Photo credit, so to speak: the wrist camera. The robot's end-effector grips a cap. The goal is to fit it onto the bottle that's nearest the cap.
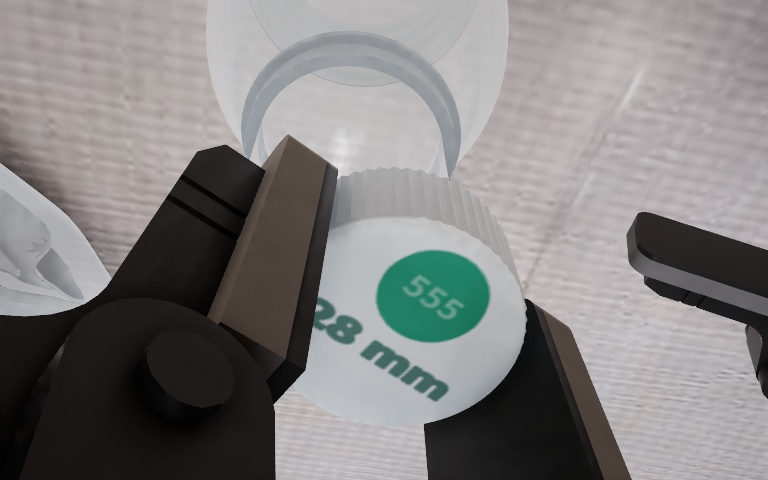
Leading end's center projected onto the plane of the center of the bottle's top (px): [391, 255]
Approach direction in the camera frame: [0.01, -0.61, 0.79]
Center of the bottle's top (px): [347, 199]
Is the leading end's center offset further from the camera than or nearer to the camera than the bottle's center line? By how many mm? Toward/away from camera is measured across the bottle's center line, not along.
Further, 9 mm
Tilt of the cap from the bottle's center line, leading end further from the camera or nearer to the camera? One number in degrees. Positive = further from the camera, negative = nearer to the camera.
7
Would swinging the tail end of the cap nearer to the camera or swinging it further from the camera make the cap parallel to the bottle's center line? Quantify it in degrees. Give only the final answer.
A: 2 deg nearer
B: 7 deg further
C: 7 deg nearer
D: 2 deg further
B
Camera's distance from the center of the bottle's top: 8.3 cm
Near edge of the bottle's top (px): [349, 104]
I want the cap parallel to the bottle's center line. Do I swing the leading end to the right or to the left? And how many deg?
0 deg
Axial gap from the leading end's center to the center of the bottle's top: 4 mm
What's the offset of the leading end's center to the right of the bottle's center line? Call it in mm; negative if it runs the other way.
6
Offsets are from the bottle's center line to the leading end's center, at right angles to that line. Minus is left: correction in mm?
-6 mm
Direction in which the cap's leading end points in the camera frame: [0.01, -0.51, 0.86]
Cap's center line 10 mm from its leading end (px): [391, 321]
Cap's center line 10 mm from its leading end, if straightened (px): [391, 328]
